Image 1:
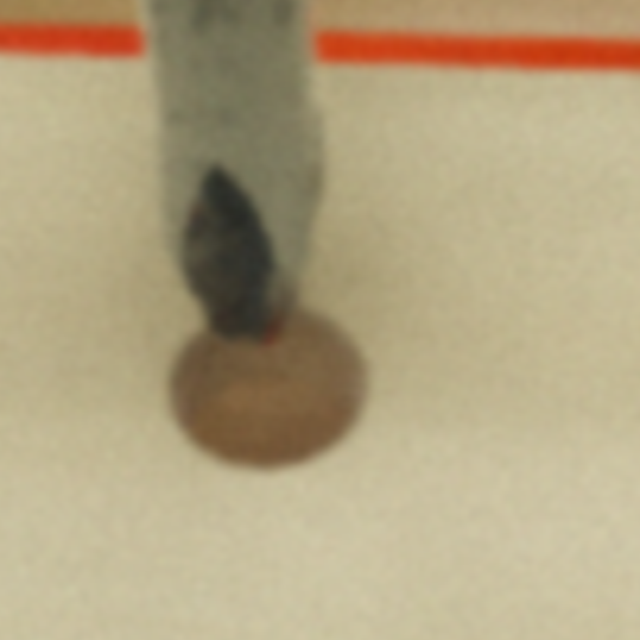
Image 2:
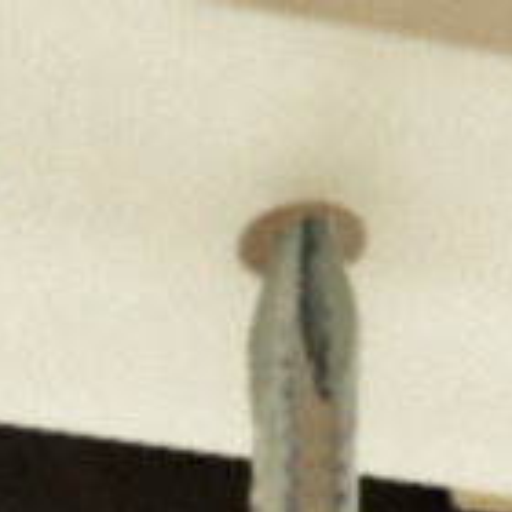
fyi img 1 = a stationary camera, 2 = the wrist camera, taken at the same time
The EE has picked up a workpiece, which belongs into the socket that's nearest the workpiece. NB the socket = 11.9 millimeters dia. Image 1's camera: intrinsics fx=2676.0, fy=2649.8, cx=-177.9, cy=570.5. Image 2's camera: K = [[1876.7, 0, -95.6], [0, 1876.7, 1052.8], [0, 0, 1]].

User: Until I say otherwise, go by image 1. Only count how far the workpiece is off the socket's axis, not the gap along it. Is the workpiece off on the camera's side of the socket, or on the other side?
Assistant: the other side

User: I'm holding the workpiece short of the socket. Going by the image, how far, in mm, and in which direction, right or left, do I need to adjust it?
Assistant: 0.8 mm, right
